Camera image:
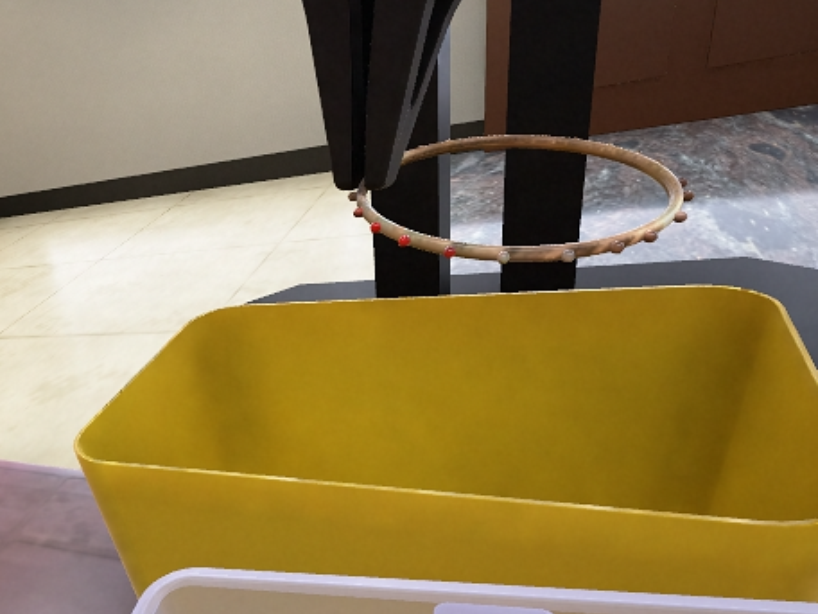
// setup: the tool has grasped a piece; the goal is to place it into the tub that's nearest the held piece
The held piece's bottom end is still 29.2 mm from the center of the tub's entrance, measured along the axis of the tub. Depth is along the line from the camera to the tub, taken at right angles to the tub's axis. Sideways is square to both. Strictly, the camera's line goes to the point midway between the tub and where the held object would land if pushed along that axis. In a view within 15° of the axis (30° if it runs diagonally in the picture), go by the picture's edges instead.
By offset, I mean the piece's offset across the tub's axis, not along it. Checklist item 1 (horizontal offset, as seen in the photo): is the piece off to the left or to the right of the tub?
Right

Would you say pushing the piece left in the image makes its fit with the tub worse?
No

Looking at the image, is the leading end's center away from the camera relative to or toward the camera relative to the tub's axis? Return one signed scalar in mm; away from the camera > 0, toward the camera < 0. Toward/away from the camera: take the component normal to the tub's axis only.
+15.8

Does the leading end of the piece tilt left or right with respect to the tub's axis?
Left

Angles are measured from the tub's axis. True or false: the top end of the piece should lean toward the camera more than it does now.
False

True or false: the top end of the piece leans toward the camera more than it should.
True
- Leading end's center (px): [505, 196]
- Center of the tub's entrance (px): [404, 374]
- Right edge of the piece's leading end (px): [686, 194]
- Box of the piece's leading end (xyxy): [348, 144, 689, 266]
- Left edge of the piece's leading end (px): [349, 198]
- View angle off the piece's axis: 68°
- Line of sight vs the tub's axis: 63°
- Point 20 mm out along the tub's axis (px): [400, 281]
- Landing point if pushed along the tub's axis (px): [500, 336]
